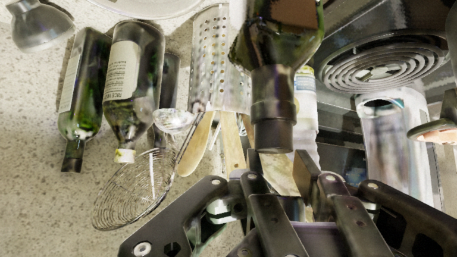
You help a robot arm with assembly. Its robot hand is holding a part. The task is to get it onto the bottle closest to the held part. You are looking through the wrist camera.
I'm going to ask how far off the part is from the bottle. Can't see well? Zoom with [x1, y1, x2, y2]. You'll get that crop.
[230, 120, 330, 220]
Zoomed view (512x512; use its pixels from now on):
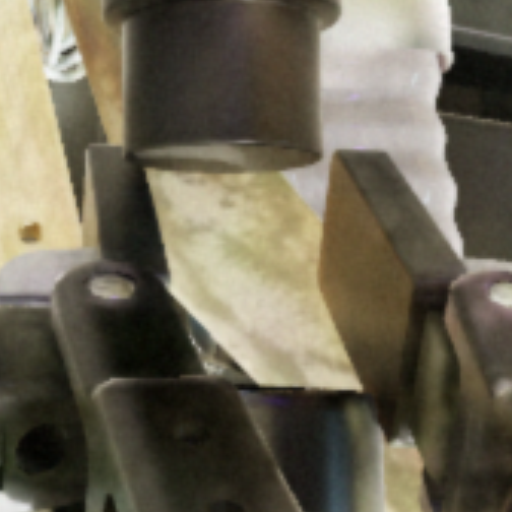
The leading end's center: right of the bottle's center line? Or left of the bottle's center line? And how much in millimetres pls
3 mm right
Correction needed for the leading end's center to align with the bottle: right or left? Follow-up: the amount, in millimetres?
3 mm left
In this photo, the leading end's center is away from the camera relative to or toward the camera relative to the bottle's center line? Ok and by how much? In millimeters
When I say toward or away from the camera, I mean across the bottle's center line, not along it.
Hard to tell from this view: somewhere between 2 mm toward and 9 mm away. A closer look or another angle would help.
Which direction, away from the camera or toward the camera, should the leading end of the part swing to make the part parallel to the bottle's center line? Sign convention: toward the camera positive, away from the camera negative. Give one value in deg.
-0.4
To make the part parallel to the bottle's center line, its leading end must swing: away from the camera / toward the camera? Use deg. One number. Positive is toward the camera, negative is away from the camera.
-0.4
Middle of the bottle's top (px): (222, 160)
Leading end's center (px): (251, 387)
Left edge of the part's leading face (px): (128, 382)
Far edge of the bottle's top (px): (223, 174)
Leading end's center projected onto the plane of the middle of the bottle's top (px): (246, 165)
